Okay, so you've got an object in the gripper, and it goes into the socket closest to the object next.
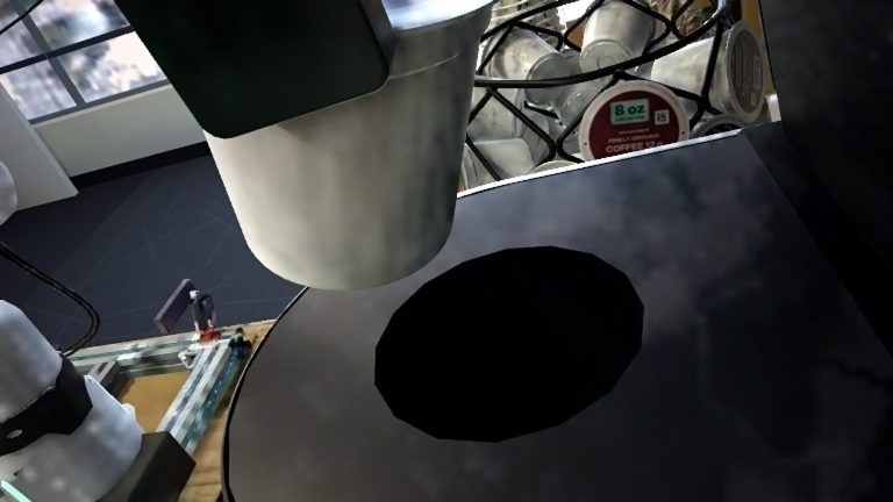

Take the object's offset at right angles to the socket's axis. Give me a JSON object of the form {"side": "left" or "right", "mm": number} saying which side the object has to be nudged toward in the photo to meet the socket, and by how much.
{"side": "right", "mm": 19.5}

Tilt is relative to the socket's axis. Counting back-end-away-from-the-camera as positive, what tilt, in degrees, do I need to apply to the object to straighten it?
13 degrees

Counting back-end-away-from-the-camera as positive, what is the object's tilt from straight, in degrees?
-13 degrees

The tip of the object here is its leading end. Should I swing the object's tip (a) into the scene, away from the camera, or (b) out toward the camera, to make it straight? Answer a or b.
b

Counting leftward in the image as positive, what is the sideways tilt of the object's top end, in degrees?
-15°

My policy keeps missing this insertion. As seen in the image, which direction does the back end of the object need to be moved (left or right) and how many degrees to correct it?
Left, 15 degrees

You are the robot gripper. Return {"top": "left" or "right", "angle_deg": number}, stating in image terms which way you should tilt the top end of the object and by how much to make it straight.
{"top": "left", "angle_deg": 15}
